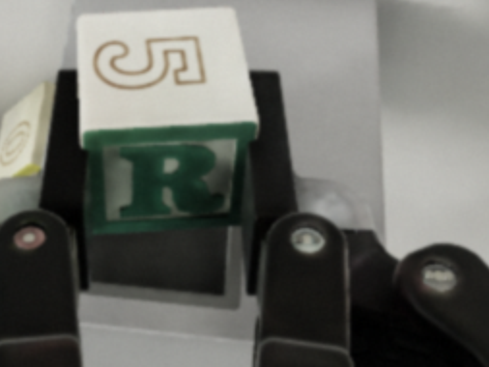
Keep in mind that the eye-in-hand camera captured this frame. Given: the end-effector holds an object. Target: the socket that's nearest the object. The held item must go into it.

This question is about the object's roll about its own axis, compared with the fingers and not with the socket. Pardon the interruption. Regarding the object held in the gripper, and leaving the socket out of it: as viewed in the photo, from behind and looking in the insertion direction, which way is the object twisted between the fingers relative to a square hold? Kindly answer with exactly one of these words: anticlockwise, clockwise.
anticlockwise
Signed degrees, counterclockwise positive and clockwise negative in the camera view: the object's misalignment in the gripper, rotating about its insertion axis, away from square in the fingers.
5°
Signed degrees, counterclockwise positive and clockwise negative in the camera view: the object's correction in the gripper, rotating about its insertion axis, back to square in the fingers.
-5°
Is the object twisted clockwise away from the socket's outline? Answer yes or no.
No
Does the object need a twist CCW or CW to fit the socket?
It needs a 10° twist CW.
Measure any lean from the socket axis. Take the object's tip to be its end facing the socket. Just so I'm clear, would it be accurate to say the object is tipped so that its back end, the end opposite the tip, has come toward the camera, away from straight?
No
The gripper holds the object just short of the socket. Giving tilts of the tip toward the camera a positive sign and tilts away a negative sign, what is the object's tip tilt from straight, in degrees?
+12°
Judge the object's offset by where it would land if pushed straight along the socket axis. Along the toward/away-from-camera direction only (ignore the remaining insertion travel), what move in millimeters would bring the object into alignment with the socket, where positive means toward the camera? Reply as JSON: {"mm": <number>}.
{"mm": 1.9}
